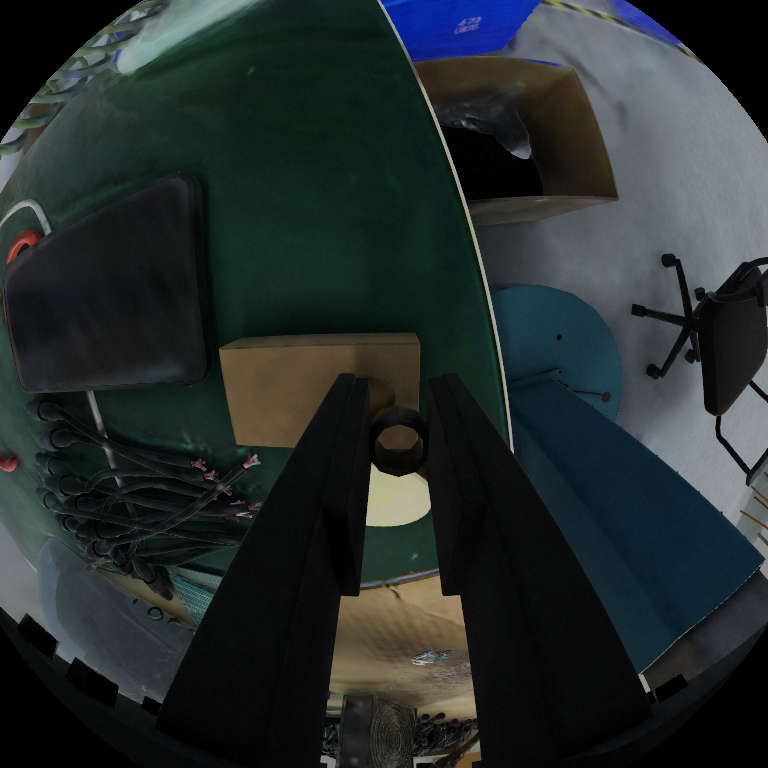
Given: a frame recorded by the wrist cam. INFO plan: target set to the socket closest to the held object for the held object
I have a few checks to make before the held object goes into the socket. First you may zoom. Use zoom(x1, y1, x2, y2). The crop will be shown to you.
zoom(280, 300, 460, 480)
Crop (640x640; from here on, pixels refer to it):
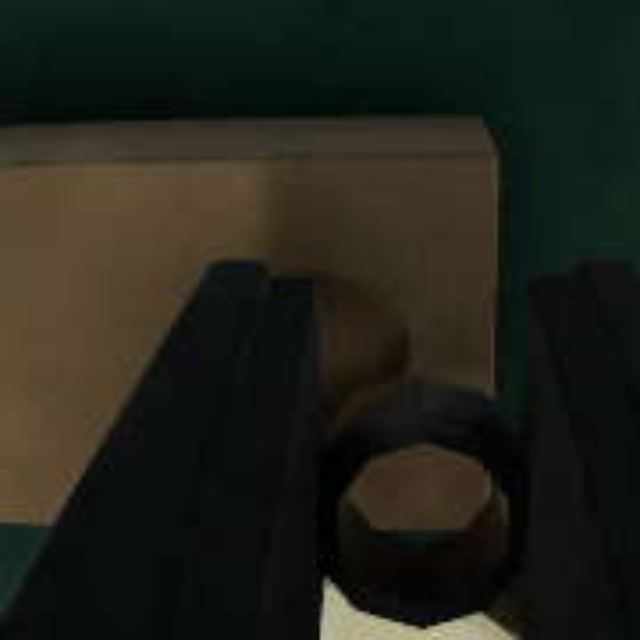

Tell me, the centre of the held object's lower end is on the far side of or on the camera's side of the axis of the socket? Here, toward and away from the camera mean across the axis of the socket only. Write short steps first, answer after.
Leading end at (420, 472), socket at (307, 365)
Gap along the axis ≈ 12.0 mm
Pushed straight in, it lands at (415, 402)
Its miss has a component of 32.7 px away from the camera
Scale that way ≈ 11.23 px/mm
Offset = 32.7 / 11.23 = 2.9 mm
Answer: Far side

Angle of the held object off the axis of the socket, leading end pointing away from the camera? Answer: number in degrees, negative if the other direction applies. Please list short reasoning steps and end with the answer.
Leading end at (420, 472)
10 mm back along its center line: (423, 522)
If it were straight, that would be at (424, 545)
The difference has a component of 21.4 px towards the camera
At about 13.31 px/mm, that's 21.4 / 13.31 = 1.6 mm
Its back end leans asin(1.6 / 10) = 9° that way, so its leading end points away from the camera
Answer: 9

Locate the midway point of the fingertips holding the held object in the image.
(421, 424)
